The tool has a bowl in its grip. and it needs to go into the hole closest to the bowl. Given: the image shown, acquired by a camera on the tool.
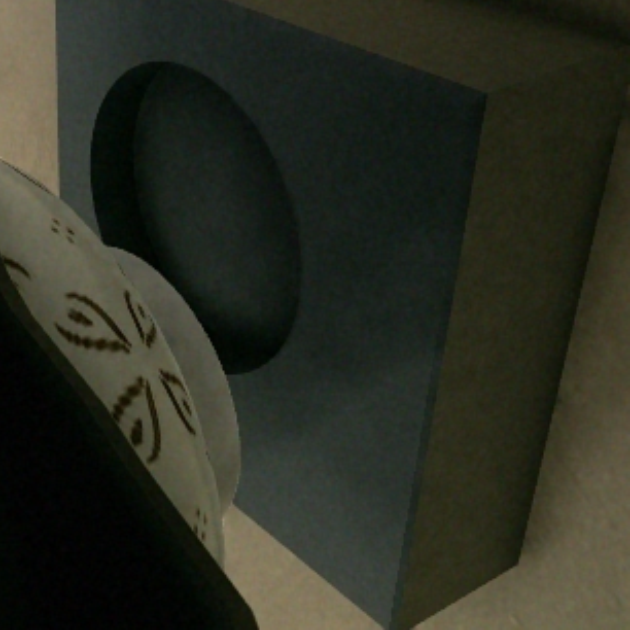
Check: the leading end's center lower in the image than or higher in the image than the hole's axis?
lower

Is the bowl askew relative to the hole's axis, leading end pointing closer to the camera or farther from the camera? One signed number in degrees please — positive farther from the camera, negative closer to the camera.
0

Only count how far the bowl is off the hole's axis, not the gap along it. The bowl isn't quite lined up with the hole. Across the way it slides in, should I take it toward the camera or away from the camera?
away

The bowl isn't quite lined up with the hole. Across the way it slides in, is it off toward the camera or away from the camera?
toward

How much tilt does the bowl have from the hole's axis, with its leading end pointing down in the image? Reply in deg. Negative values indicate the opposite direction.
1

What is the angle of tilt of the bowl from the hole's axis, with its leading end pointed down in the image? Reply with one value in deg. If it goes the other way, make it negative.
1
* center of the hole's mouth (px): (184, 221)
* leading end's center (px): (142, 387)
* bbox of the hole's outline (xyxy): [90, 61, 300, 374]
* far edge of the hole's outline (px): (108, 258)
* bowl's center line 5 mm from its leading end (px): (117, 397)
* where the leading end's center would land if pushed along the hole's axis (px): (285, 327)
